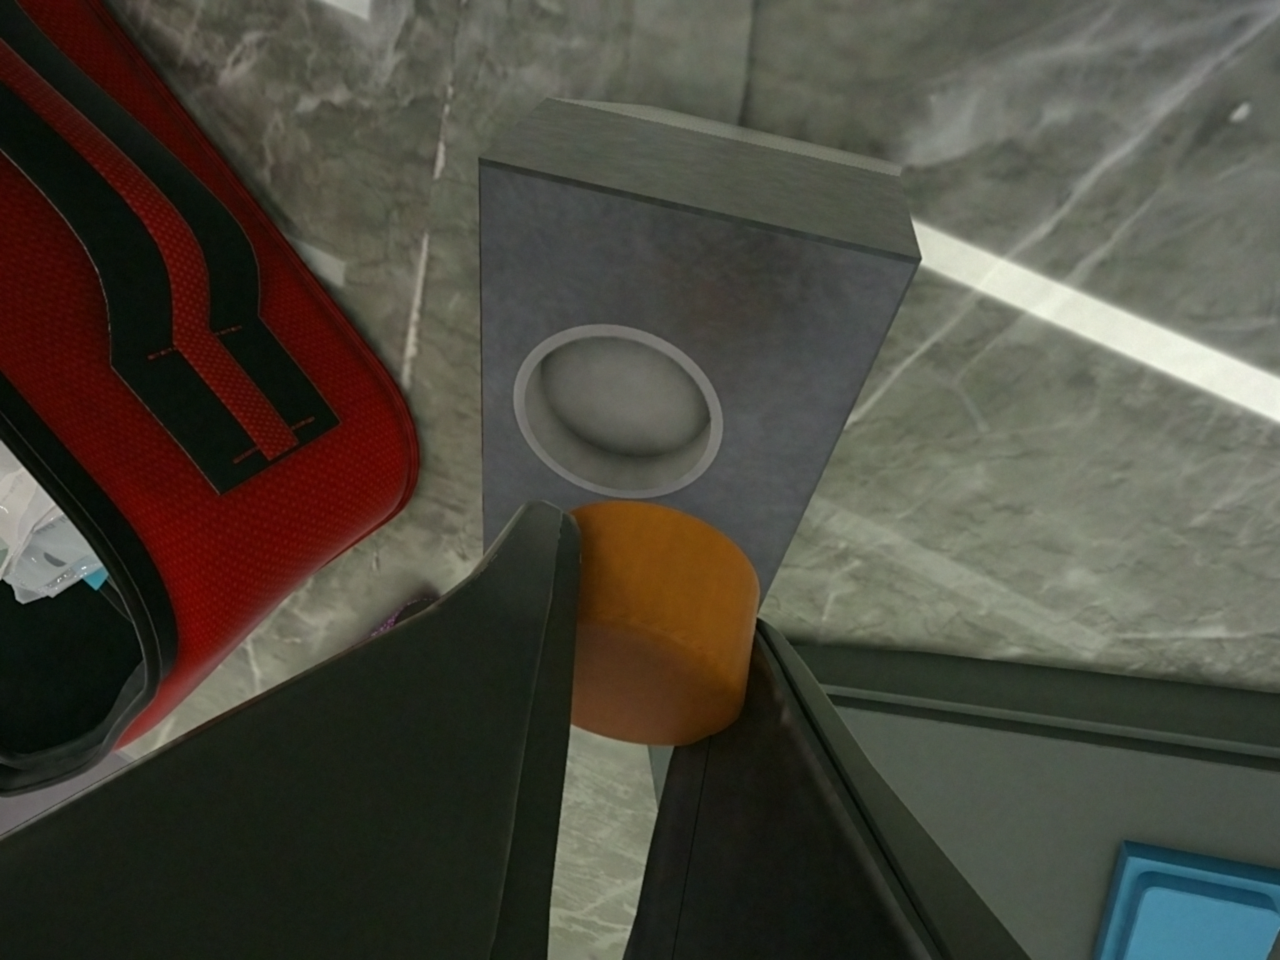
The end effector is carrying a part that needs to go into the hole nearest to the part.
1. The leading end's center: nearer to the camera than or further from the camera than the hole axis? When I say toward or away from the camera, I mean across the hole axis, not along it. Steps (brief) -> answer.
Leading end at [646, 580], hole at [616, 420]
Gap along the axis ≈ 32.5 mm
Pushed straight in, it lands at [682, 425]
Its miss has a component of 13.6 px nearer to the camera
Scale that way ≈ 4.85 px/mm
Offset = 13.6 / 4.85 = 2.8 mm
Answer: nearer

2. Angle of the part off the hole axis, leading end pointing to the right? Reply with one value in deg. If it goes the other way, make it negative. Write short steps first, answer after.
Leading end at [646, 580]
10 mm back along its center line: [628, 647]
If it were straight, that would be at [631, 646]
The difference has a component of 2.4 px to the left
At about 8.64 px/mm, that's 2.4 / 8.64 = 0.3 mm
Its tail end leans asin(0.3 / 10) = 2° that way, so its leading end points to the right
Answer: 2

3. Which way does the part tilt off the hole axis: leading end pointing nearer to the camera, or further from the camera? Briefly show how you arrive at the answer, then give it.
Leading end at [646, 580]
10 mm back along its center line: [628, 647]
If it were straight, that would be at [631, 646]
The difference has a component of 2.4 px further from the camera
At about 4.9 px/mm, that's 2.4 / 4.9 = 0.5 mm
Its tail end leans asin(0.5 / 10) = 3° that way, so its leading end points nearer to the camera
Answer: nearer

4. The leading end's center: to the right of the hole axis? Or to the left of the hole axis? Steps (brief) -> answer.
Leading end at [646, 580], hole at [616, 420]
Gap along the axis ≈ 32.5 mm
Pushed straight in, it lands at [682, 425]
Its miss has a component of 65.2 px to the right
Scale that way ≈ 6.16 px/mm
Offset = 65.2 / 6.16 = 10.6 mm
Answer: right

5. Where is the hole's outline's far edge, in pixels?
[599, 485]

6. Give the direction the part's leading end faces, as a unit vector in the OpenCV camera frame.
[0.22, -0.68, 0.69]

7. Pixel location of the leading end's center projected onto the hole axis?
[563, 570]

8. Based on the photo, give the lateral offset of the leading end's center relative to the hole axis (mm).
10.9
